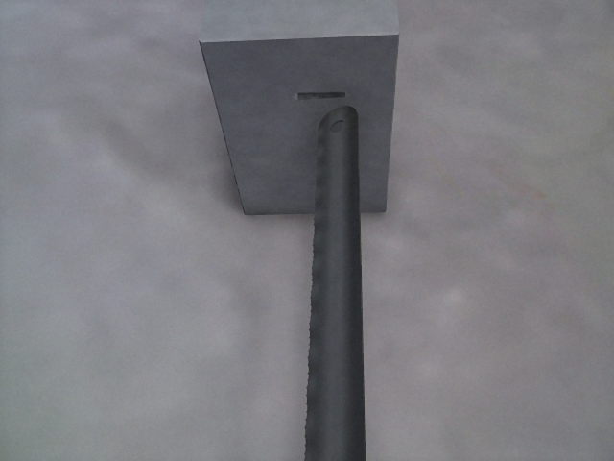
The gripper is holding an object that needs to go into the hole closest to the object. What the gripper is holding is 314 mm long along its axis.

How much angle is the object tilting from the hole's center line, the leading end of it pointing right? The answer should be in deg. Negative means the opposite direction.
1
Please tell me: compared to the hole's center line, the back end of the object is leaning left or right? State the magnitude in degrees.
left, 1 deg
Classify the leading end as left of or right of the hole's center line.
right
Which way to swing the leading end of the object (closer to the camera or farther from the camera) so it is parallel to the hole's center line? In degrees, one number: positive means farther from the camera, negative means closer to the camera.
-6
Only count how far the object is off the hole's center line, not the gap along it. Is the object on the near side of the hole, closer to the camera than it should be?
No
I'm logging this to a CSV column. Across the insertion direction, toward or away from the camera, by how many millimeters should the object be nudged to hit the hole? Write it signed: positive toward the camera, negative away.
2
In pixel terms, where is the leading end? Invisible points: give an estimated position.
x=338, y=108
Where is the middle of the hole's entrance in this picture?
x=321, y=96
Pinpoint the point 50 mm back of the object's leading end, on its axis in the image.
x=336, y=278
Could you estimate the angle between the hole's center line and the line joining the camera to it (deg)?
44 deg
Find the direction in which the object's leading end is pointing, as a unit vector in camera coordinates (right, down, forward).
[0.04, -0.77, 0.63]
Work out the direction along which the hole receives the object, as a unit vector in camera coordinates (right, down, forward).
[0.02, -0.83, 0.55]
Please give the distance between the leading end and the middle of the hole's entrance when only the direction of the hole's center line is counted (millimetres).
3 mm
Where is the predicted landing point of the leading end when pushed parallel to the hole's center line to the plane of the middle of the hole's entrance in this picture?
x=337, y=101
